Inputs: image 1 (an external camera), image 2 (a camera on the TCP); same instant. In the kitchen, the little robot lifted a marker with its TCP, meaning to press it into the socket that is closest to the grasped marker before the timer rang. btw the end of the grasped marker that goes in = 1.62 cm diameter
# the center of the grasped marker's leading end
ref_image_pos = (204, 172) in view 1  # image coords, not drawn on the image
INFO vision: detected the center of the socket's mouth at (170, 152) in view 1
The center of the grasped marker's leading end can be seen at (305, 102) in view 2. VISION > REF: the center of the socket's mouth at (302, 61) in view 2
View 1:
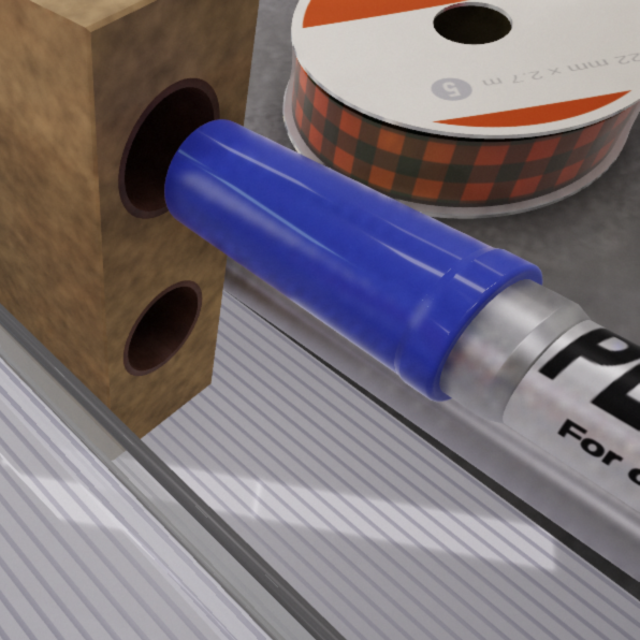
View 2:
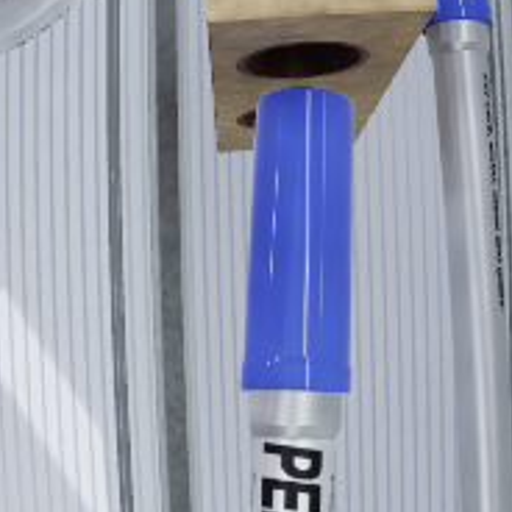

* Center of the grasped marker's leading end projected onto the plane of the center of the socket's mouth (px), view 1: (169, 152)
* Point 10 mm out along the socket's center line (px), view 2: (308, 119)
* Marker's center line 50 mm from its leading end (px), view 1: (510, 352)
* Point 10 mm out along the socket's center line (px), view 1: (219, 180)
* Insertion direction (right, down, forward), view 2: [-0.09, -0.98, -0.16]
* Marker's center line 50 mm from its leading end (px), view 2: (295, 411)
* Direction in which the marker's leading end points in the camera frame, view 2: [0.03, -1.00, -0.05]
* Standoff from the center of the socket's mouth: 7.2 mm
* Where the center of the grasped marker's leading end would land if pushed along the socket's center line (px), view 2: (301, 61)
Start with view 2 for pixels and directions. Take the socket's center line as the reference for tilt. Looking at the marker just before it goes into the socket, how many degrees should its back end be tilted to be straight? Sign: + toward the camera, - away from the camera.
-6°
